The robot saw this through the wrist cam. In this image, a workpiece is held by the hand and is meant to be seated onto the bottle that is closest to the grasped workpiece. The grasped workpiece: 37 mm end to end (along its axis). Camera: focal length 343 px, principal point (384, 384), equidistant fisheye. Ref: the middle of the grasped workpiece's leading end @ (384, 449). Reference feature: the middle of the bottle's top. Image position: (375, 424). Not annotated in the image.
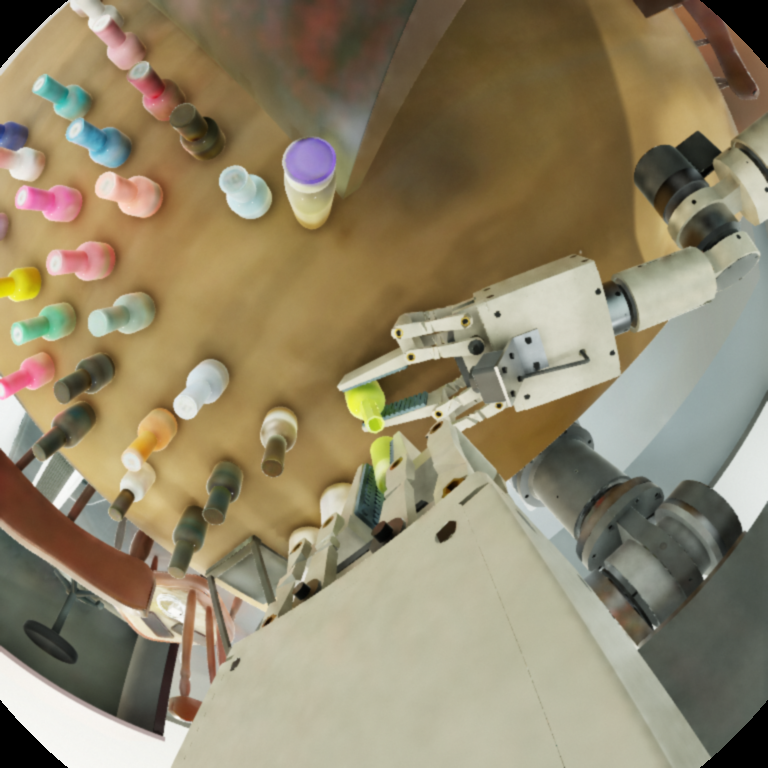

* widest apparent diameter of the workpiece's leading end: 29 px
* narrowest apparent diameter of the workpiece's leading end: 26 px
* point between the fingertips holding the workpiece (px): (391, 465)
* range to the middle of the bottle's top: 22.5 cm
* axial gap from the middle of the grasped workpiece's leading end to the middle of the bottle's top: 33.3 mm
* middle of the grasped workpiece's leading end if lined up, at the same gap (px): (385, 449)
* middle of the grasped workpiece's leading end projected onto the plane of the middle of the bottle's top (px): (375, 424)
